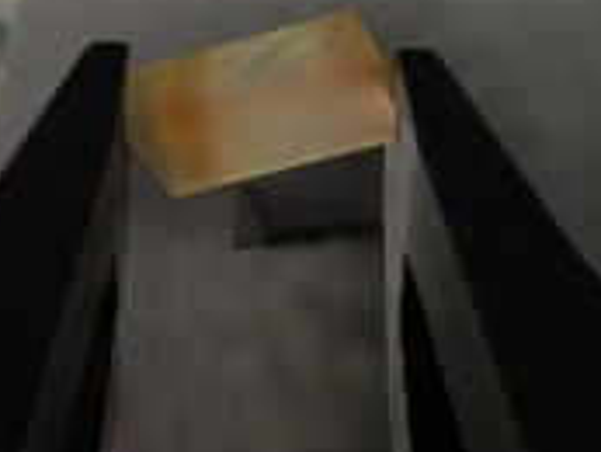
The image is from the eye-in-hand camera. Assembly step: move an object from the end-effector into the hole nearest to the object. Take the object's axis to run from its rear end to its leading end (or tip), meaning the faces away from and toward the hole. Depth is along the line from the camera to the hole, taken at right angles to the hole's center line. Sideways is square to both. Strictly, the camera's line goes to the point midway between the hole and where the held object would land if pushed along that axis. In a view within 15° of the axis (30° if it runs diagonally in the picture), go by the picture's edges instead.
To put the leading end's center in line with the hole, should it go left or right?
Right

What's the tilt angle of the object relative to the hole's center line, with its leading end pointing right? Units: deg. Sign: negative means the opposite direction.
4

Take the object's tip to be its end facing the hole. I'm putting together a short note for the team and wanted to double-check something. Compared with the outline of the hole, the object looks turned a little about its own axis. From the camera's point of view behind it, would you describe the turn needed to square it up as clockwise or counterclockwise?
Clockwise

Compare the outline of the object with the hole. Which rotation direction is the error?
Counterclockwise

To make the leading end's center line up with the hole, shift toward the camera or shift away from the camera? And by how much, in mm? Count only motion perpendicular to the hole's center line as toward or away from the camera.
0.6 mm away

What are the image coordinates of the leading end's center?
(290, 148)

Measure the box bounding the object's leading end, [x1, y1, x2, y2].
[173, 98, 411, 197]

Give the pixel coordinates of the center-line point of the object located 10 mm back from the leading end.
(240, 78)

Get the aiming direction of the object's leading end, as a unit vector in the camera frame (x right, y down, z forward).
[0.33, 0.64, 0.69]

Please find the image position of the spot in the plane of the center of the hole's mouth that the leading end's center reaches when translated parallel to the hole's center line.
(334, 227)

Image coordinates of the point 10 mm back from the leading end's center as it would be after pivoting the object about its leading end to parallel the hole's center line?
(248, 74)
